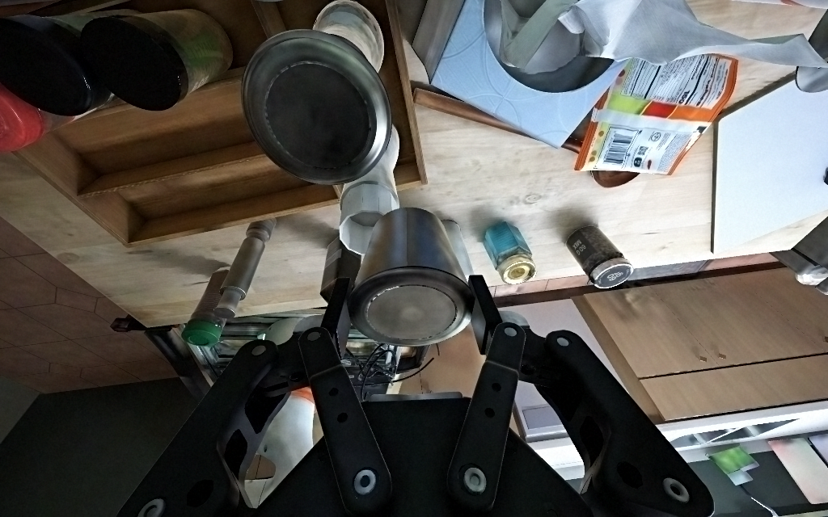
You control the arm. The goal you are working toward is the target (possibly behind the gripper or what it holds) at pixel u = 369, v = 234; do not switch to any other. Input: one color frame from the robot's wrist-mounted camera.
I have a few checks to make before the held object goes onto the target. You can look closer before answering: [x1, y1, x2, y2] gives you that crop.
[310, 130, 550, 370]
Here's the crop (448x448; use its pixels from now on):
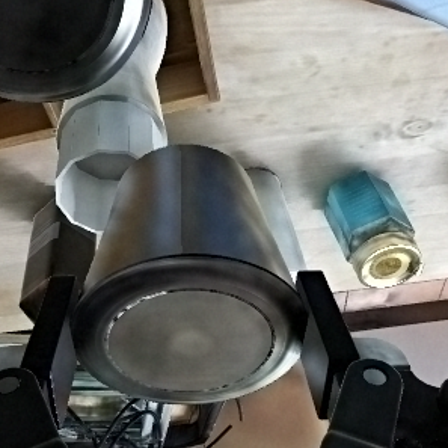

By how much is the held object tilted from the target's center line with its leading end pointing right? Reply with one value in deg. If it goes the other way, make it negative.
+3.7

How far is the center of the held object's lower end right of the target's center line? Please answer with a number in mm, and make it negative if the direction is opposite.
+26.8

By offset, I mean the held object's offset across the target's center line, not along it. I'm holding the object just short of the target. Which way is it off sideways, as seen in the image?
Right.

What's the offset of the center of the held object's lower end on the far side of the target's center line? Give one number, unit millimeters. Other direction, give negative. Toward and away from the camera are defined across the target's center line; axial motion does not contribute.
-12.0

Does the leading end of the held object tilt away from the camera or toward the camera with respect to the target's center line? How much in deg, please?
away, 1.3°

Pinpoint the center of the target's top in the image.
(111, 194)

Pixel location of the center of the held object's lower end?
(185, 202)

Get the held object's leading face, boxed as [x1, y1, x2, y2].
[115, 142, 254, 251]

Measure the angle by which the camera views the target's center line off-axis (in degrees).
39.7°

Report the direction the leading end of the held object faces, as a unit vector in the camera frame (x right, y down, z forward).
[-0.03, -0.68, 0.73]

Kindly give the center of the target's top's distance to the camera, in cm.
21.6 cm

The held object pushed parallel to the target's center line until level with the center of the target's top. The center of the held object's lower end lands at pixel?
(180, 167)
